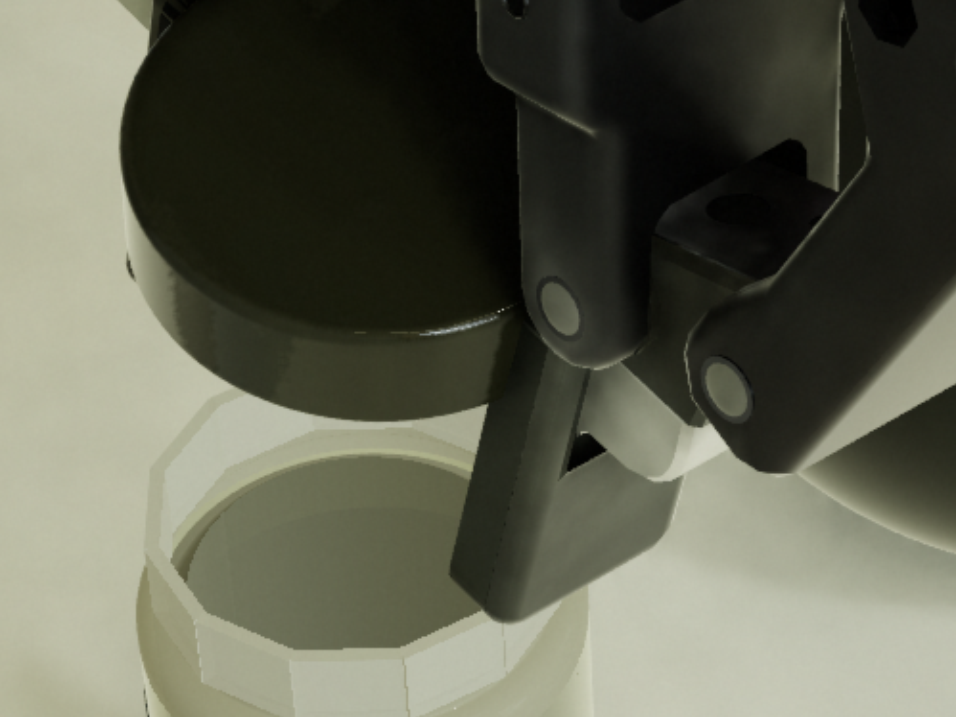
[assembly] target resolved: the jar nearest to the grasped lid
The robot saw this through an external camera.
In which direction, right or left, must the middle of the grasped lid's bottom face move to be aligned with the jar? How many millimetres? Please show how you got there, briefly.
Leading end at [382, 218], jar at [352, 504]
Gap along the axis ≈ 32.4 mm
Pushed straight on, it lands at [403, 473]
Its miss has a component of 53.5 px right
Scale that way ≈ 10.95 px/mm
Offset = 53.5 / 10.95 = 4.9 mm
=> 4.9 mm left

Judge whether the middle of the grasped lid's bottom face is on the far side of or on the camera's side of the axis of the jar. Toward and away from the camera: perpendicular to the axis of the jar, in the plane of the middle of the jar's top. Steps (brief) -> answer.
Leading end at [382, 218], jar at [352, 504]
Gap along the axis ≈ 32.4 mm
Pushed straight on, it lands at [403, 473]
Its miss has a component of 26.2 px away from the camera
Scale that way ≈ 8.03 px/mm
Offset = 26.2 / 8.03 = 3.3 mm
=> far side

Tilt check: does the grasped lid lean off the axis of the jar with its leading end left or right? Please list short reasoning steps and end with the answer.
Leading end at [382, 218]
10 mm back along its center line: [381, 143]
If it were straight, that would be at [375, 134]
The difference has a component of 4.8 px right
At about 11.76 px/mm, that's 4.8 / 11.76 = 0.4 mm
Its back end leans asin(0.4 / 10) = 2° that way, so its leading end points left
=> left

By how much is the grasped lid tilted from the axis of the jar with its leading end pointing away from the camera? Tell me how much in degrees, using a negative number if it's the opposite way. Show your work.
If it were straight, the grasped lid would be seen about 46° from end-on
It's seen about 39° from end-on
Its back end leans 46 - 39 = 7° towards the camera, so its leading end points away from the camera
=> +7

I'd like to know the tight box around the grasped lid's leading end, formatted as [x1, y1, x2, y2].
[125, 25, 639, 424]

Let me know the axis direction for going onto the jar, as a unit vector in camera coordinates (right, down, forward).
[0.06, 0.67, 0.74]

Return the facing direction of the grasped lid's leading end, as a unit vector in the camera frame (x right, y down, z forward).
[0.01, 0.58, 0.81]

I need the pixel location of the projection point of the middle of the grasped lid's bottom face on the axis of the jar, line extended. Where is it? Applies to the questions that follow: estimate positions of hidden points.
[328, 249]

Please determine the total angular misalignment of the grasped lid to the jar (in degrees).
7
